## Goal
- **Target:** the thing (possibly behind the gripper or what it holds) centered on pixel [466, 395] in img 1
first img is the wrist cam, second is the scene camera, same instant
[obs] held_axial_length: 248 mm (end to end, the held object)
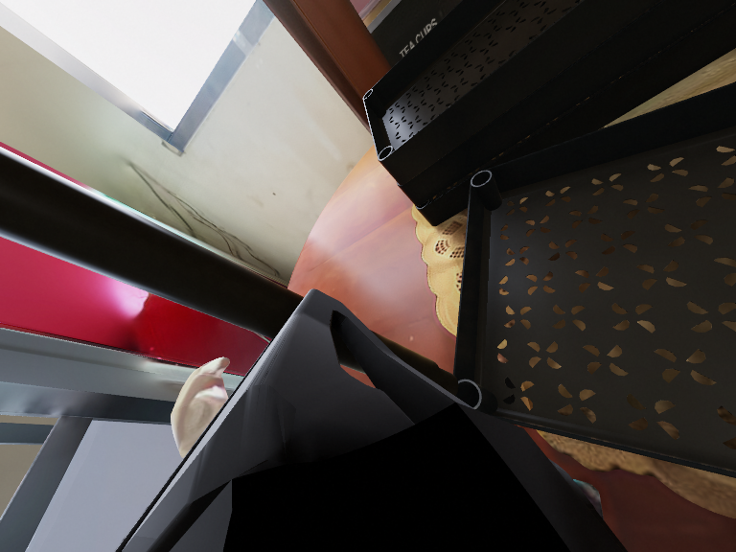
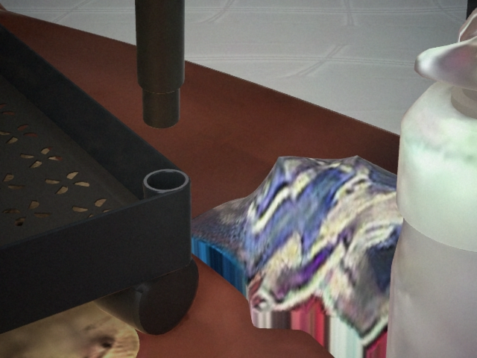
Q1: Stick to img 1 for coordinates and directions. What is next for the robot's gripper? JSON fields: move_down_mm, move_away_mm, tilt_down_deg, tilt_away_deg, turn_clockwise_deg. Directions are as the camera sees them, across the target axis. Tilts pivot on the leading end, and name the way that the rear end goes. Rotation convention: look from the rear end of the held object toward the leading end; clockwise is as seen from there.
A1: {"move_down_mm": 0.5, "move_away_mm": -0.1, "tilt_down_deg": 1, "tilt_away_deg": -12, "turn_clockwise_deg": 0}
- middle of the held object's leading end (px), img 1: (447, 386)
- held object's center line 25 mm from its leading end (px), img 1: (415, 372)
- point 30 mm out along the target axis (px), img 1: (444, 386)
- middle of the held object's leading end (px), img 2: (161, 118)
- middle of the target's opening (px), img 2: (166, 180)
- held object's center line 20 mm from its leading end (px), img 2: (160, 73)
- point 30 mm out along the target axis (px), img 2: (161, 108)
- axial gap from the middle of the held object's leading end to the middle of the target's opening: 26 mm
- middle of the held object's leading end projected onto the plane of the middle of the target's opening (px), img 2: (165, 180)
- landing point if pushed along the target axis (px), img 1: (466, 394)
